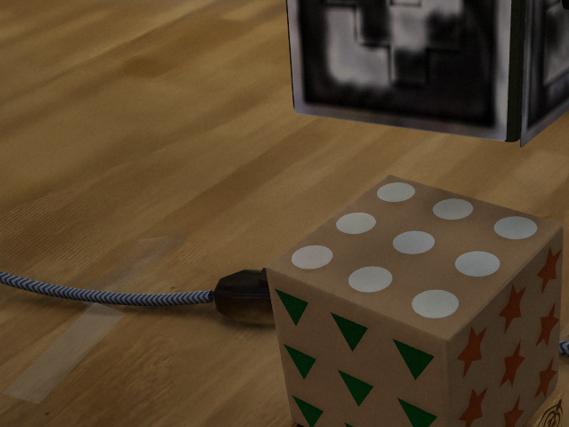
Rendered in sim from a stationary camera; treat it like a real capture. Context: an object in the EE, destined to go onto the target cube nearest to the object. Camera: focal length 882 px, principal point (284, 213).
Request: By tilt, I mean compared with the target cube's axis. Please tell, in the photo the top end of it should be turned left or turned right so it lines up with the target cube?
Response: left

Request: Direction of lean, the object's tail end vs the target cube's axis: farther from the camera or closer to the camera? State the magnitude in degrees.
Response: 7° farther

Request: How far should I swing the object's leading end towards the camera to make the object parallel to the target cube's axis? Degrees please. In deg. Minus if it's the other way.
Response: -7

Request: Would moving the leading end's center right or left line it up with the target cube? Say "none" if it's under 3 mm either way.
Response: left

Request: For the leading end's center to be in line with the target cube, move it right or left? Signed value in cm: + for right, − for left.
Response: -1.11

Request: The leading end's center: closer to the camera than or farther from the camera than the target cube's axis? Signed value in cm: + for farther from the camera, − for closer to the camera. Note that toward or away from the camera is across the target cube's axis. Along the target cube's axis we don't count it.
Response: +0.53

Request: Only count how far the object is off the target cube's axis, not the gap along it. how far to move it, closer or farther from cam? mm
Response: closer, 5.3 mm

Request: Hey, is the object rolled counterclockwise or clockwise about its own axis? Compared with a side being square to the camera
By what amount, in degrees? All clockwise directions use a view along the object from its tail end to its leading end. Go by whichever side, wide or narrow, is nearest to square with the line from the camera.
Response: 26° clockwise

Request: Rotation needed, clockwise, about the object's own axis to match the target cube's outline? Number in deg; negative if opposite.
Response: +6

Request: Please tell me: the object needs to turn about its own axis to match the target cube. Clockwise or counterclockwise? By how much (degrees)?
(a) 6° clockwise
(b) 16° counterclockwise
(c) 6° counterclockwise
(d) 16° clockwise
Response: a
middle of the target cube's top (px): (413, 240)
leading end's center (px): (452, 99)
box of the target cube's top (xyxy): [264, 171, 563, 333]
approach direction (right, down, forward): [0.13, 0.85, 0.51]
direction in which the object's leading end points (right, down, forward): [0.07, 0.91, 0.41]
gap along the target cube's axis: 3.62 cm
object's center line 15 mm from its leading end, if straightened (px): (450, 39)
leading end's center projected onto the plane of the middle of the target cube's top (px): (457, 227)
